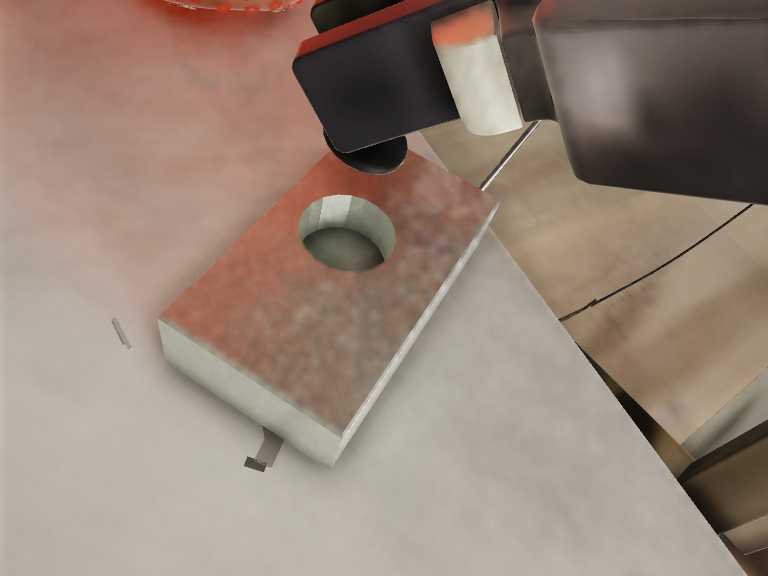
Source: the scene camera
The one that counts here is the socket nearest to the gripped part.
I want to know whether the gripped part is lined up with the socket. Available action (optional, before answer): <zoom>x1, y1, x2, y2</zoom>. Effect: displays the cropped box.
<zoom>220, 30, 500, 310</zoom>
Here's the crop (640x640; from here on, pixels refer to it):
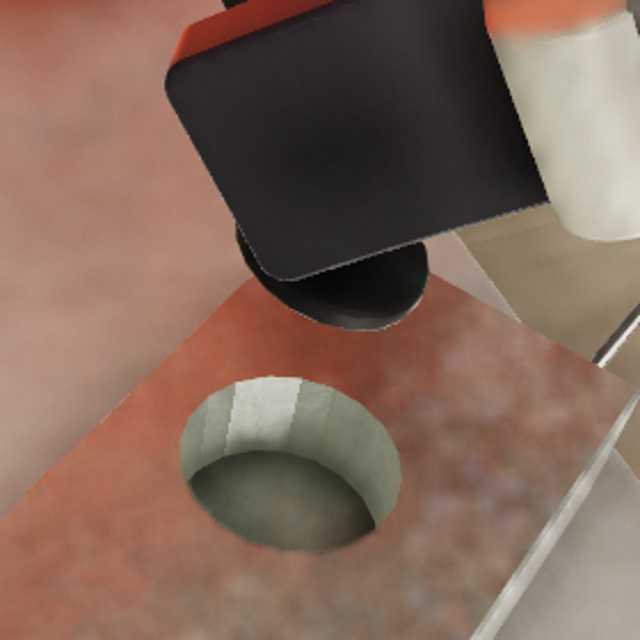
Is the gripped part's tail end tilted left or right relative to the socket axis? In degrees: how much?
Right, 12.0°
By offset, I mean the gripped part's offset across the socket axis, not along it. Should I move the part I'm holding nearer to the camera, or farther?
I should move it nearer.
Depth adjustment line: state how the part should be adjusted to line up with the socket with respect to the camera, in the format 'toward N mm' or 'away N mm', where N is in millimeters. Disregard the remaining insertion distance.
toward 11.9 mm
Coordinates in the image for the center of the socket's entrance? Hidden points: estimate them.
[291, 460]
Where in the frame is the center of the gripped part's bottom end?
[327, 257]
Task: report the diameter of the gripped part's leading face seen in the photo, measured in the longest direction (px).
201 px
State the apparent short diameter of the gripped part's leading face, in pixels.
129 px
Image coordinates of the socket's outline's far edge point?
[310, 380]
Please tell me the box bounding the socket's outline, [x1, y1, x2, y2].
[179, 377, 400, 551]
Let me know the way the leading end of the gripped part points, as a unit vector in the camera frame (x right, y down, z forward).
[-0.40, 0.51, 0.77]
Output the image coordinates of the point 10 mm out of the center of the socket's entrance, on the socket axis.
[306, 396]
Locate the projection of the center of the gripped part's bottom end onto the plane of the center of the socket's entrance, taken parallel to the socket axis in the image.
[300, 377]
